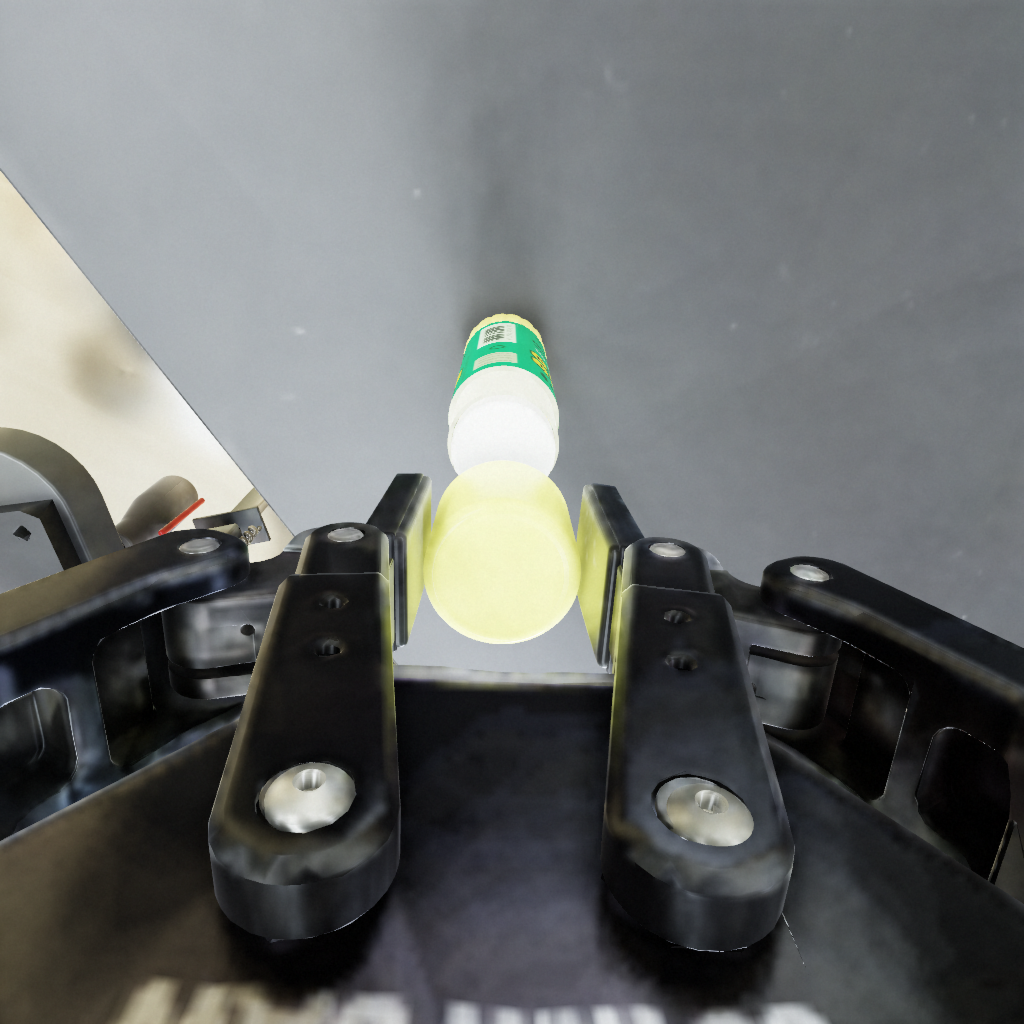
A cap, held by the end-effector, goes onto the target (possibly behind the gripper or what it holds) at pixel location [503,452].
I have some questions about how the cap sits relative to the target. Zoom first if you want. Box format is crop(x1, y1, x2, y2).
crop(410, 390, 710, 690)
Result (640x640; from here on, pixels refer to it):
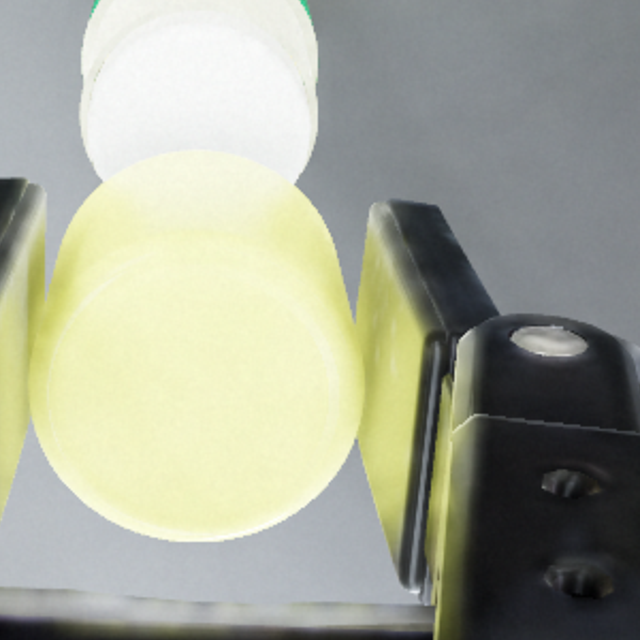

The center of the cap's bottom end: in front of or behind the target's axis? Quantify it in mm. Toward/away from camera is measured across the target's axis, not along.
behind, 14.1 mm

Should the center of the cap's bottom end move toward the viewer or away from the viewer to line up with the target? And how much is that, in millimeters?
toward, 14.1 mm

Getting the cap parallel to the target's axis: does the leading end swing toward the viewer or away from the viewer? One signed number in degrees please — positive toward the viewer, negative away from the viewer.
6

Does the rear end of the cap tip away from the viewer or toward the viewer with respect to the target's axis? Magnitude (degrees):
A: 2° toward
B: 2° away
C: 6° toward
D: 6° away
C

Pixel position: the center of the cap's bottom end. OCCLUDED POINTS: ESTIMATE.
[197, 287]

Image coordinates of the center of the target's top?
[199, 133]

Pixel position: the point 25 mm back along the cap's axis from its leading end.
[196, 380]

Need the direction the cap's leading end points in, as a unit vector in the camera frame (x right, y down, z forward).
[-0.01, -0.33, 0.95]

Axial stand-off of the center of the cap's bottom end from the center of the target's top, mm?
9.8 mm

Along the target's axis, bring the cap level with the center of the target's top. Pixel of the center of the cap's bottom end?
[198, 249]

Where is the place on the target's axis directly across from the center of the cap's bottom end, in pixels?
[198, 165]
